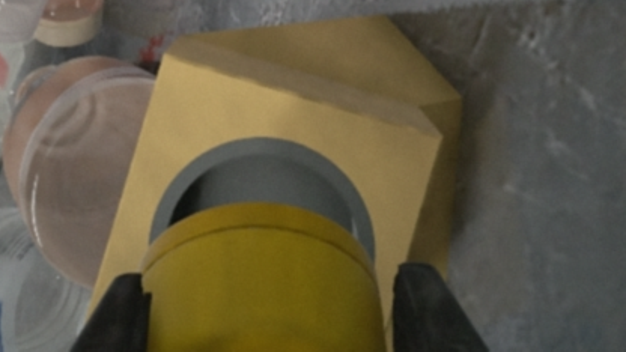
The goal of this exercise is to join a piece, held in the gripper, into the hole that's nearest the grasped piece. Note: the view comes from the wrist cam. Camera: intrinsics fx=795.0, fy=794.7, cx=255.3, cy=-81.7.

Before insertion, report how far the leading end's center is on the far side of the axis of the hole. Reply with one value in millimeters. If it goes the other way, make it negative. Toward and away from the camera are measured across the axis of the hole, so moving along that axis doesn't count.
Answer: -10

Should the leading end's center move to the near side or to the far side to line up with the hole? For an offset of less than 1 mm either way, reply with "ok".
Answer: far side

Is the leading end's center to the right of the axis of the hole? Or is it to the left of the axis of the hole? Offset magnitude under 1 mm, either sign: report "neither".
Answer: neither

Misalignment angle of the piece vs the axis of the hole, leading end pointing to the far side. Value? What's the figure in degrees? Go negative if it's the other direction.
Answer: -26

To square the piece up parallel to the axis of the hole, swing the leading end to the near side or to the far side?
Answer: far side

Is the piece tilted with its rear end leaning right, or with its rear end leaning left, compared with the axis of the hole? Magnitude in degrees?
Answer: right, 1°

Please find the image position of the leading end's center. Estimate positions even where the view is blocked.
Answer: (256, 290)

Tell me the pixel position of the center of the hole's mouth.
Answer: (261, 250)

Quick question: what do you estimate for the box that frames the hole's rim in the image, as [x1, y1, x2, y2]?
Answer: [164, 153, 358, 348]

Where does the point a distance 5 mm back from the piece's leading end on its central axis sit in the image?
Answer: (256, 326)

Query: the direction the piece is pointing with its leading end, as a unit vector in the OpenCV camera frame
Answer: [0.00, -0.43, 0.90]

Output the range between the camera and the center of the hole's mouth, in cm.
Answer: 14.8 cm

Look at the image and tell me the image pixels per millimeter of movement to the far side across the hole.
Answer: 5.9

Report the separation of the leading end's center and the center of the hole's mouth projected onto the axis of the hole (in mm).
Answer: 37 mm

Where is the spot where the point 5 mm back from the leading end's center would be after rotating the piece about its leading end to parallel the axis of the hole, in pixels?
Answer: (255, 309)

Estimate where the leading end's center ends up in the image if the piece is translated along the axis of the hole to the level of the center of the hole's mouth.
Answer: (259, 193)
